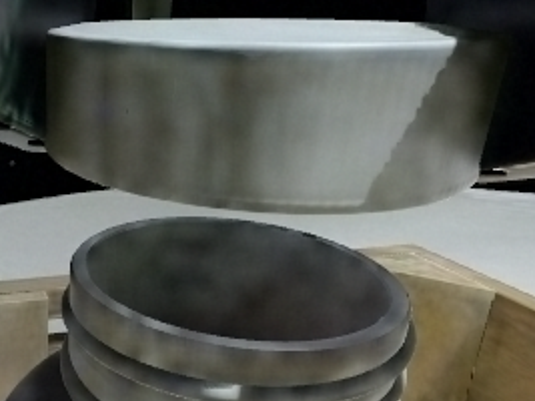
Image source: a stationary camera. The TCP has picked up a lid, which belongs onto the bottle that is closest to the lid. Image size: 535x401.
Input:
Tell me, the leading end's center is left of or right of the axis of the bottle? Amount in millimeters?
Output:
Left, 0.2 mm

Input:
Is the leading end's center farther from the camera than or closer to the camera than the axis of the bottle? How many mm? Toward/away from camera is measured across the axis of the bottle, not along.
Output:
Farther, 0.1 mm

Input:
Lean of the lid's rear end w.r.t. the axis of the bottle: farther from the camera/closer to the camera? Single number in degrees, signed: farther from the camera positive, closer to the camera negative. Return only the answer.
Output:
-3

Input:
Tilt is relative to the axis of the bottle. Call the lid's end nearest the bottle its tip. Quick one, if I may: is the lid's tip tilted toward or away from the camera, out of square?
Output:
Away

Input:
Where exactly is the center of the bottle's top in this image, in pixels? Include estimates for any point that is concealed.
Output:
(227, 265)

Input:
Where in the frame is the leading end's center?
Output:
(238, 144)

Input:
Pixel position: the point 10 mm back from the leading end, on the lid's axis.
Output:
(250, 42)

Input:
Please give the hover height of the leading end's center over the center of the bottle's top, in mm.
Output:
13.4 mm

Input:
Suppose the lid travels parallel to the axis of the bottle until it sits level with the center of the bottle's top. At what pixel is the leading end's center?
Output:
(225, 265)

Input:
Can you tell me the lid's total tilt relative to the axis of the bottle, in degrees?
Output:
3°
